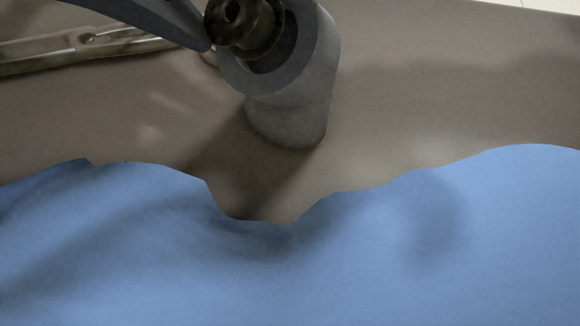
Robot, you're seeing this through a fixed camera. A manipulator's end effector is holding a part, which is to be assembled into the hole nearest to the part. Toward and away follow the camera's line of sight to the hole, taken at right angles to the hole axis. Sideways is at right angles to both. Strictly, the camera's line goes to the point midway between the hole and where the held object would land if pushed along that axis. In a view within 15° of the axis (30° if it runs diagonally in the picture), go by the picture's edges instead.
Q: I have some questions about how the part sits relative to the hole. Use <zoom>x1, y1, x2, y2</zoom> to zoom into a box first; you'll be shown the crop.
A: <zoom>200, 0, 320, 120</zoom>
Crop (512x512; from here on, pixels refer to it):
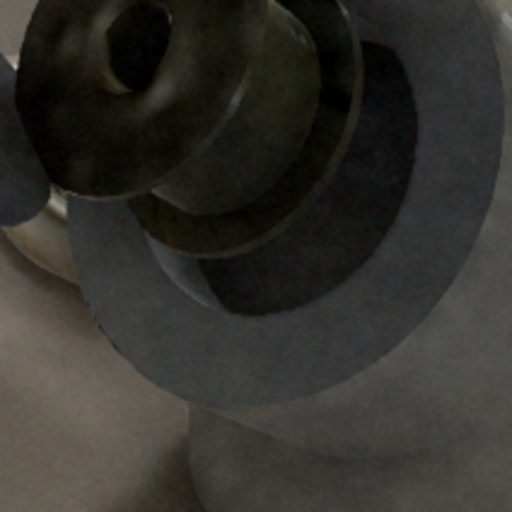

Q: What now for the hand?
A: Swing the part's rear end 8° toward the camera, pivoting on its leading end. Shift the part 1 mm down in the image and 2 mm toward the camera. Then slide it straight in.

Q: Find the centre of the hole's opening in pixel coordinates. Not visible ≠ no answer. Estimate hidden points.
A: (272, 157)

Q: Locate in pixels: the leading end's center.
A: (240, 115)

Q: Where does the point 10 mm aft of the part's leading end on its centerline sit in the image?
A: (146, 53)

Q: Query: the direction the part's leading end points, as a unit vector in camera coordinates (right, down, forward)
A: [0.54, 0.16, 0.82]

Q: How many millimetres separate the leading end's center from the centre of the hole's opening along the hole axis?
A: 3 mm

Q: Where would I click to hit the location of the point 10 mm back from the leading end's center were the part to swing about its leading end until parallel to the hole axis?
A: (160, 61)

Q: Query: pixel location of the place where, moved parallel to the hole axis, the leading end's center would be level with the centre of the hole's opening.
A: (258, 128)
